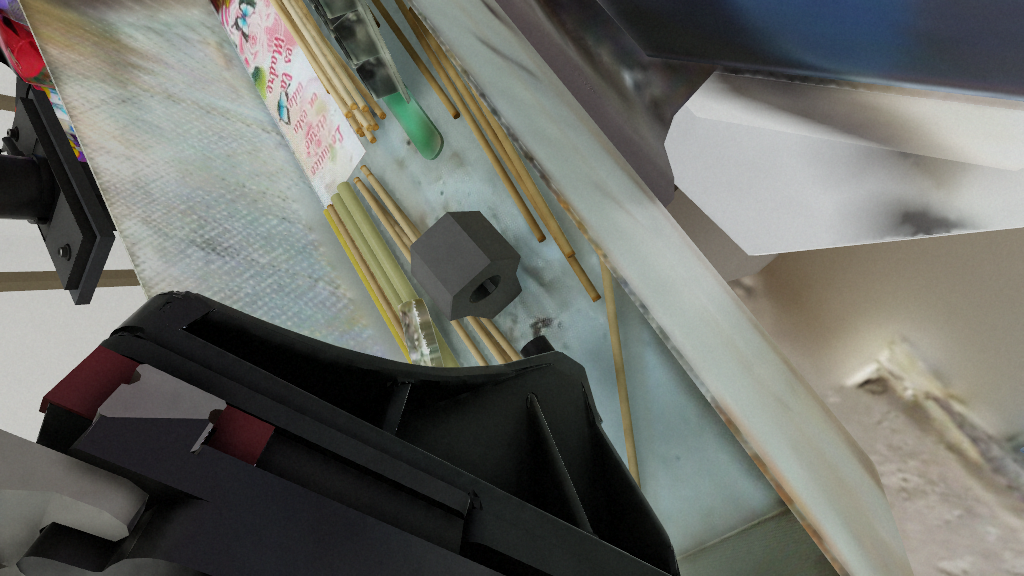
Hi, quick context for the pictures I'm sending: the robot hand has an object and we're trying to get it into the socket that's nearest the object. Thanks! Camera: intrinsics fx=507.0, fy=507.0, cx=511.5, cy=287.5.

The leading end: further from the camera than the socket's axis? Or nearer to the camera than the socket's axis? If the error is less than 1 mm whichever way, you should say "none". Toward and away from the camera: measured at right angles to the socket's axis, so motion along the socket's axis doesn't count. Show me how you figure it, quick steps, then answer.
Leading end at (532, 345), socket at (485, 289)
Gap along the axis ≈ 24.7 mm
Pushed straight in, it lands at (488, 293)
Its miss has a component of 4.8 px further from the camera
Scale that way ≈ 1.05 px/mm
Offset = 4.8 / 1.05 = 4.6 mm
So: further
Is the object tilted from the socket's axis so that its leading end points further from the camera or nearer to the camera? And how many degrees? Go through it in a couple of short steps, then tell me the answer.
If it were straight, the object would be seen about 77° from end-on
It's seen about 71° from end-on
Its back end leans 77 - 71 = 6° nearer to the camera, so its leading end points further from the camera
So: 6 degrees further
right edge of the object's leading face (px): (545, 335)
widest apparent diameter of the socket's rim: 36 px
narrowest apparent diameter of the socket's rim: 13 px
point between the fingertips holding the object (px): (536, 361)
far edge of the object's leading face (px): (536, 349)
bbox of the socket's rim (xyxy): [471, 276, 499, 301]
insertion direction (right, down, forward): [-0.62, -0.71, 0.34]
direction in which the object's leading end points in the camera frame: [-0.54, -0.72, 0.44]
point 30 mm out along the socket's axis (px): (541, 354)
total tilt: 7 degrees
